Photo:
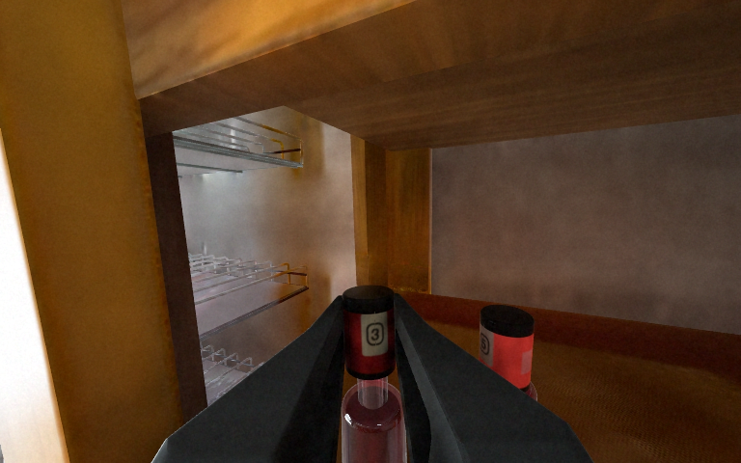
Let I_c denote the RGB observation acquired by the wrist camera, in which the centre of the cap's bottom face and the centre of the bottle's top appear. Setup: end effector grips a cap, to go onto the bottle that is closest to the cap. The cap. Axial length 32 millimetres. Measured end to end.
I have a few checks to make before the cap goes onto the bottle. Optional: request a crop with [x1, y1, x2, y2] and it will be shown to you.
[300, 270, 450, 420]
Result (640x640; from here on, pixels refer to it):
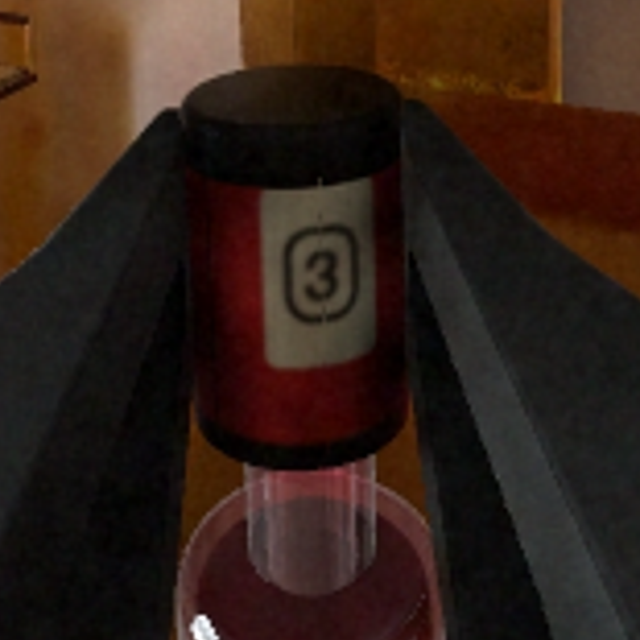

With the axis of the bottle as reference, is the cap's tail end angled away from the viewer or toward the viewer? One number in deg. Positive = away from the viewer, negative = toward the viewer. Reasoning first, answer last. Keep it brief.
Leading end at [302, 402]
30 mm back along its center line: [292, 109]
If it were straight, that would be at [295, 116]
The difference has a component of 7.5 px away from the viewer
At about 3.92 px/mm, that's 7.5 / 3.92 = 1.9 mm
Its tail end leans asin(1.9 / 30) = 4° that way, so its leading end points toward the viewer
Answer: 4

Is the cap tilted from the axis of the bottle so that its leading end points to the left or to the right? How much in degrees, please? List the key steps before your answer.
Leading end at [302, 402]
30 mm back along its center line: [292, 109]
If it were straight, that would be at [295, 116]
The difference has a component of 2.4 px to the left
At about 10.23 px/mm, that's 2.4 / 10.23 = 0.2 mm
Its tail end leans asin(0.2 / 30) = 0° that way
Answer: 0°

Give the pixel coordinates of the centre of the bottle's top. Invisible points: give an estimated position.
[309, 439]

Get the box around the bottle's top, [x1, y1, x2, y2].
[244, 397, 374, 486]

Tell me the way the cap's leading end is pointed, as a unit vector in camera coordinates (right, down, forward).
[0.03, 1.00, 0.07]

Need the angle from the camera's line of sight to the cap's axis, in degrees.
59

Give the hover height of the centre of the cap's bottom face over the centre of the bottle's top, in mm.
3.9

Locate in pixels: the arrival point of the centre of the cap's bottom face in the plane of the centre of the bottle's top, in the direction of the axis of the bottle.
[303, 438]
